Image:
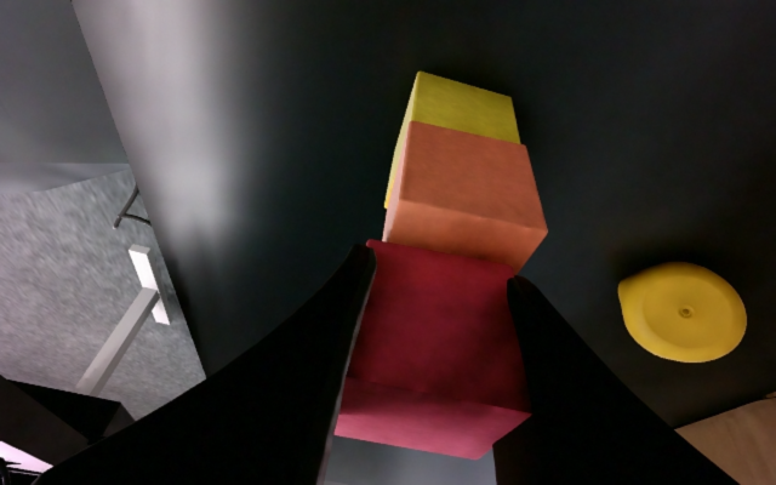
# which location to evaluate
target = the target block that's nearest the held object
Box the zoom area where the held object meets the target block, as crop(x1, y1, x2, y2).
crop(230, 105, 610, 485)
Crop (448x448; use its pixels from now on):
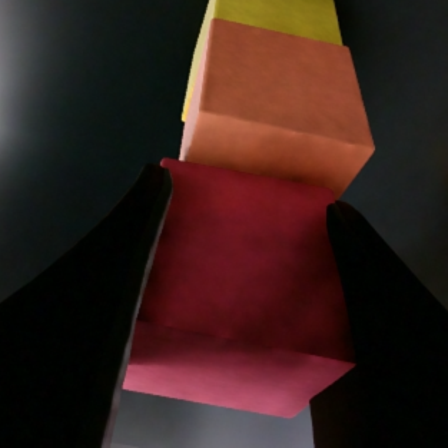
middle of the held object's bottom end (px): (232, 220)
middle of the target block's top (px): (260, 187)
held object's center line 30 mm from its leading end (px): (222, 349)
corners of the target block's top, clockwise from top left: (198, 110), (379, 149), (307, 245), (169, 217)
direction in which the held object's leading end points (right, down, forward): [0.13, -0.71, 0.69]
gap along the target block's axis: 1.4 mm
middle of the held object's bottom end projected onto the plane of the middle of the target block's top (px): (232, 215)
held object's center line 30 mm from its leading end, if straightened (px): (225, 351)
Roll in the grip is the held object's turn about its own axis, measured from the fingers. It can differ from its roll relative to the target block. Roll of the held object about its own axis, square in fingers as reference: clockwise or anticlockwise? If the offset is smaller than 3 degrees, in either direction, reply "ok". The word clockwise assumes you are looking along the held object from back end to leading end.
ok
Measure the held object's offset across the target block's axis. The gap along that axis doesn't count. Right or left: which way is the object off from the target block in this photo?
It's off to the left.
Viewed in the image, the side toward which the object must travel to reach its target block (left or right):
Right
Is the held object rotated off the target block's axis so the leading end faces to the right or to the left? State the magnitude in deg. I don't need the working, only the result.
right, 0.8 degrees
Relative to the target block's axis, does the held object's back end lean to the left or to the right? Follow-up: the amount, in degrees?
left, 0.8 degrees
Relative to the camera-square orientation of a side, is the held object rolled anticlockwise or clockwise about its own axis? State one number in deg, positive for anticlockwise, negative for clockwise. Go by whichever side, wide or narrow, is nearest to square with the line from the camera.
-9.2
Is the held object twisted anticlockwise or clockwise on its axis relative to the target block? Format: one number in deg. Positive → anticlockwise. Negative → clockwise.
3.2
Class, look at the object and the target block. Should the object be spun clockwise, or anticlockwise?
clockwise
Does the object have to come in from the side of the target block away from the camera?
Yes
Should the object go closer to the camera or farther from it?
Closer
